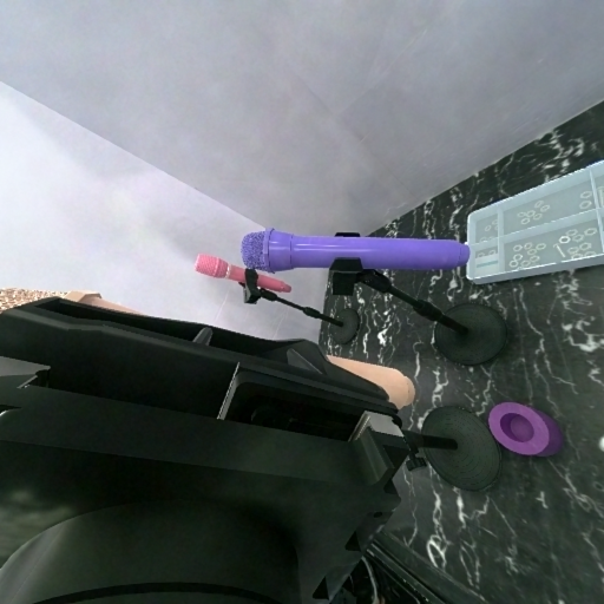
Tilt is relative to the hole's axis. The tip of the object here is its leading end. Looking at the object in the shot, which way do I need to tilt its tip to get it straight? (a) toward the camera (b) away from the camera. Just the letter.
b
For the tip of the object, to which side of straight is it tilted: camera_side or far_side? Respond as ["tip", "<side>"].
["tip", "camera_side"]
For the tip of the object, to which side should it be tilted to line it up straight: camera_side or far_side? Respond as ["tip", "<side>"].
["tip", "far_side"]
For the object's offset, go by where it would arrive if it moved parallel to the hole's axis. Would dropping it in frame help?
Yes
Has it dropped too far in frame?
No
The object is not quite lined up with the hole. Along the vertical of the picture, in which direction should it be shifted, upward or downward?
Downward
